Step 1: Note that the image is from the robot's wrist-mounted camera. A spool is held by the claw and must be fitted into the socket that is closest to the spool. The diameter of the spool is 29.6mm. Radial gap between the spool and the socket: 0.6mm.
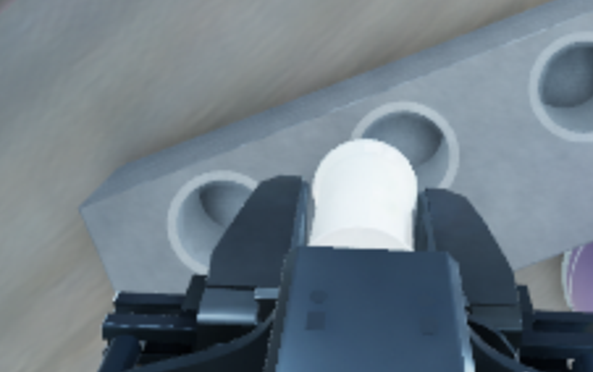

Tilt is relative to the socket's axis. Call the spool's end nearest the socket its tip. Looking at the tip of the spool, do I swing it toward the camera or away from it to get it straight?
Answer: Away

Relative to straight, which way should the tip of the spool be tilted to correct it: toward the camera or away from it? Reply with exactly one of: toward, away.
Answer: away

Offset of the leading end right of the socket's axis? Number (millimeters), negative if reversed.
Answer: -11.5

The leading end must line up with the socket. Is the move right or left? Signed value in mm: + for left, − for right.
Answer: -11.5

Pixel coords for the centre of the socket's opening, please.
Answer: [403, 156]

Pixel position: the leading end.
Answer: [365, 187]

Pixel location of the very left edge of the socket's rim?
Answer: [356, 155]

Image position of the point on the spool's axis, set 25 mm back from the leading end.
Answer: [362, 233]

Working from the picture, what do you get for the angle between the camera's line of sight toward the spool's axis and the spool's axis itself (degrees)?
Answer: 26°

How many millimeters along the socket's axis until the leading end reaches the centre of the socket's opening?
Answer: 30.0 mm

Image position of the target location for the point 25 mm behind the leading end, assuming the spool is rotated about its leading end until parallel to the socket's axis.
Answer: [361, 226]

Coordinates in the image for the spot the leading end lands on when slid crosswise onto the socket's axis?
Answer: [404, 193]
